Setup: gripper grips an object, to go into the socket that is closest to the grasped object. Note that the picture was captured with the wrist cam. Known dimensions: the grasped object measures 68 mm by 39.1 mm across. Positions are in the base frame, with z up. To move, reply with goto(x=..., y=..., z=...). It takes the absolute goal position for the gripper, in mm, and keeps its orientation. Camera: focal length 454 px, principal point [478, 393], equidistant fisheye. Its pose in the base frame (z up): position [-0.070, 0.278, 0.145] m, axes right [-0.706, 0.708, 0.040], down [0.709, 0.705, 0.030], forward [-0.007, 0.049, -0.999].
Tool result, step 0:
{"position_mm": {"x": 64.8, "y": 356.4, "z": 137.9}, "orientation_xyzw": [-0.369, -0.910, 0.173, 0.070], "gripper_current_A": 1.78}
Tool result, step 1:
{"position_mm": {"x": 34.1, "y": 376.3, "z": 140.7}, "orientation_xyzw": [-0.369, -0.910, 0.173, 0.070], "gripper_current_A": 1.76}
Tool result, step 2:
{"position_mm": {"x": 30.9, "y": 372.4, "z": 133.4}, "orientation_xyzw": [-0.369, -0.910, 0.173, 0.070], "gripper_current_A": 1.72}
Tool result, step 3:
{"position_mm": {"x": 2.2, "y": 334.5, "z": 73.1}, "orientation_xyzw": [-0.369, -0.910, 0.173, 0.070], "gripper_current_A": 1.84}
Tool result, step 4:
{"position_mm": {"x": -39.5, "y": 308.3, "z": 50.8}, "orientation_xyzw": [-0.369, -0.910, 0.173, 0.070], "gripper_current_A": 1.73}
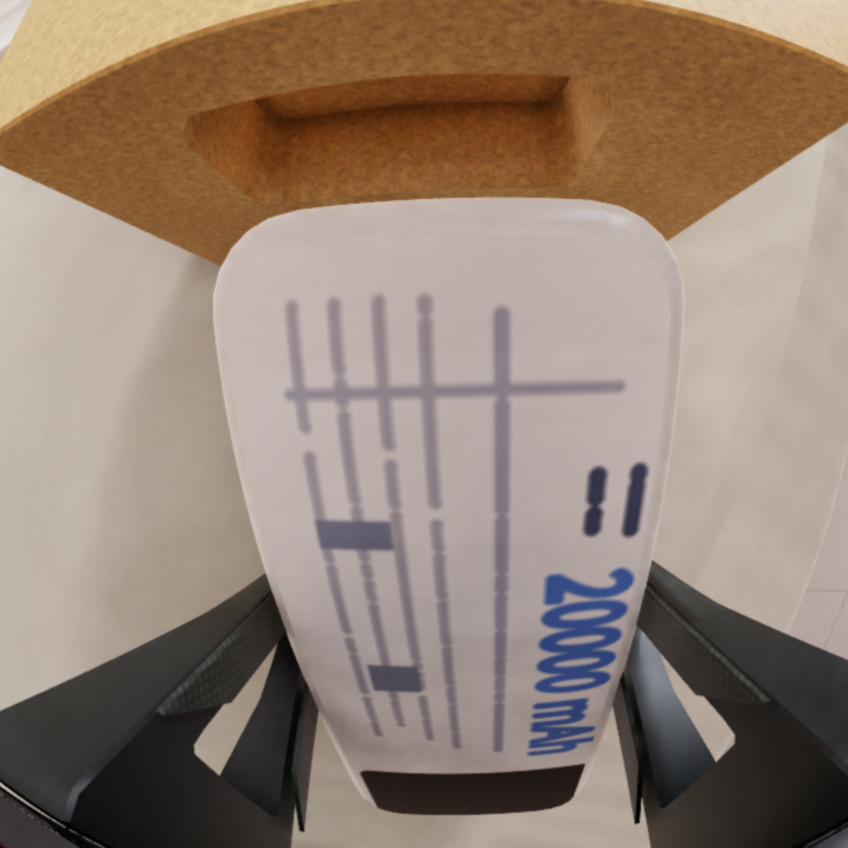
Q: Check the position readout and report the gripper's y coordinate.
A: 308.3 mm

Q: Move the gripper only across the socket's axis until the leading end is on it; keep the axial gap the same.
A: goto(x=-33.5, y=302.7, z=46.9)

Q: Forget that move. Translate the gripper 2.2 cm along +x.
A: goto(x=-17.5, y=308.3, z=50.8)
